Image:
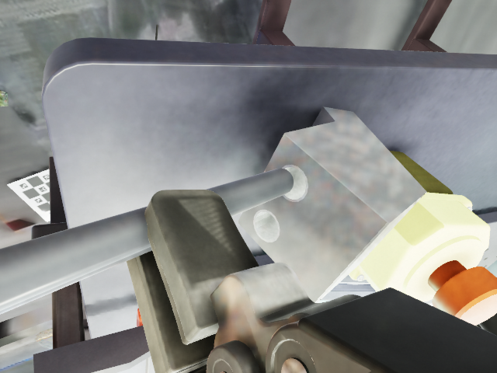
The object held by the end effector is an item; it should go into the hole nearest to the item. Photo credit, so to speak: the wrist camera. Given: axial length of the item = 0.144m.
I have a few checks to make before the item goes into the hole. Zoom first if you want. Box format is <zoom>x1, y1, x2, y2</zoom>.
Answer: <zoom>190, 110, 330, 250</zoom>
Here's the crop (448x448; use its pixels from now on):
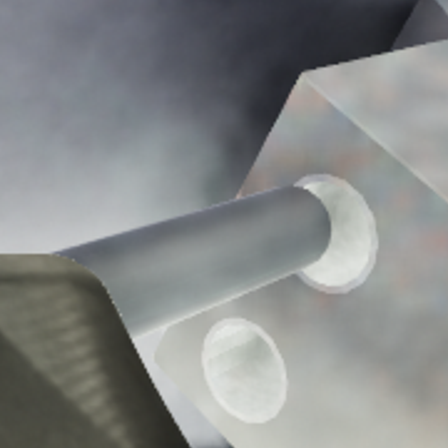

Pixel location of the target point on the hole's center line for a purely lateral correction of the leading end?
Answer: (304, 243)

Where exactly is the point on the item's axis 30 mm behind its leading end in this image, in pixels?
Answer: (169, 273)

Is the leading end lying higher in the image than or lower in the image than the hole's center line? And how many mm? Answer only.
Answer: Higher, 2.3 mm

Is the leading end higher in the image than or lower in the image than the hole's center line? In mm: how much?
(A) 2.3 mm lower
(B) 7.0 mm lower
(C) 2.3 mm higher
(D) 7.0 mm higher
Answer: C

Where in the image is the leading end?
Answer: (300, 225)

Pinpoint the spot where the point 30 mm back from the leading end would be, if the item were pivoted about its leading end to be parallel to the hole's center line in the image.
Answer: (143, 286)

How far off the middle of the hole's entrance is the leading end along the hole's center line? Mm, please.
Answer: 5.0 mm

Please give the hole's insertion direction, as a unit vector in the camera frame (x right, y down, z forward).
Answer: [0.66, -0.24, 0.71]

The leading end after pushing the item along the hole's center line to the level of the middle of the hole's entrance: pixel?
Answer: (322, 216)

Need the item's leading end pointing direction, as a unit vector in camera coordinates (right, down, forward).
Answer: [0.56, -0.19, 0.80]

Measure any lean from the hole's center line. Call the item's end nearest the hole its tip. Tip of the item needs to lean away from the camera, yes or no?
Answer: No

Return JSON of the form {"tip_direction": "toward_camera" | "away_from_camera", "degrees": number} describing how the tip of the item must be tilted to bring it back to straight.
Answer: {"tip_direction": "toward_camera", "degrees": 8.4}

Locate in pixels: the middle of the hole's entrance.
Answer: (326, 234)

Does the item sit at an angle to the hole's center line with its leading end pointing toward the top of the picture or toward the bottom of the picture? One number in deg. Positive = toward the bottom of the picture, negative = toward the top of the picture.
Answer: 0.5

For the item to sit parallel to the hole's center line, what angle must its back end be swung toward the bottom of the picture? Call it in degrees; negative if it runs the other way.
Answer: 0.5
